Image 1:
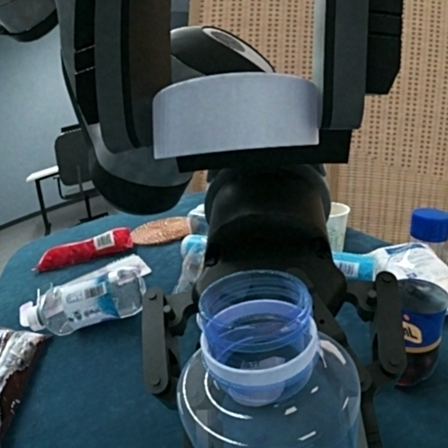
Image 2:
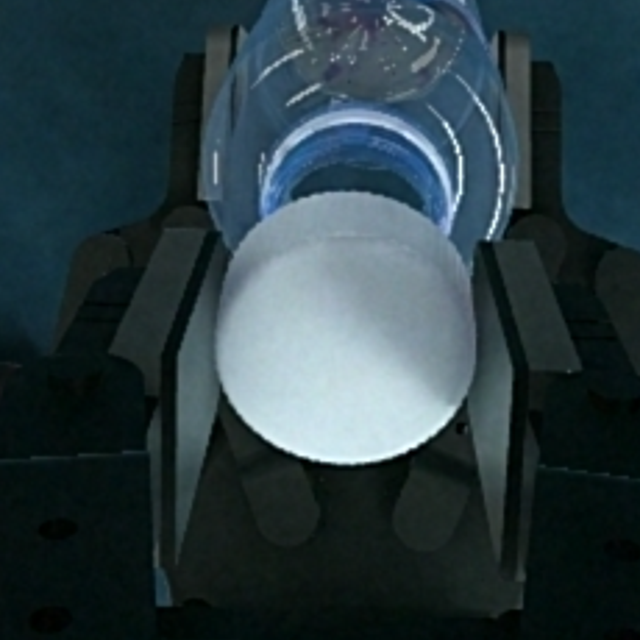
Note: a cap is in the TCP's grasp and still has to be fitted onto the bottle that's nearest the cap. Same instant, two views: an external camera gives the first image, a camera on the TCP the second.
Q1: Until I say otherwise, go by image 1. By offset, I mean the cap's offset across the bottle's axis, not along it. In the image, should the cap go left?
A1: No
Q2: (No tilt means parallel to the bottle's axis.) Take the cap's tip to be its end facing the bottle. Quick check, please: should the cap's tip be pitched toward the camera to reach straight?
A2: No
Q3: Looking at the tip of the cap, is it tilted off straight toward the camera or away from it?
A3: Toward
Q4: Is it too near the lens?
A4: Yes
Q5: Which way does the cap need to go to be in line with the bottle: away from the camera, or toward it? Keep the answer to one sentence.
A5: It needs to go away from the camera.
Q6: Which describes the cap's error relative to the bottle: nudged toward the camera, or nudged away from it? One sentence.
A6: It's nudged toward the camera.
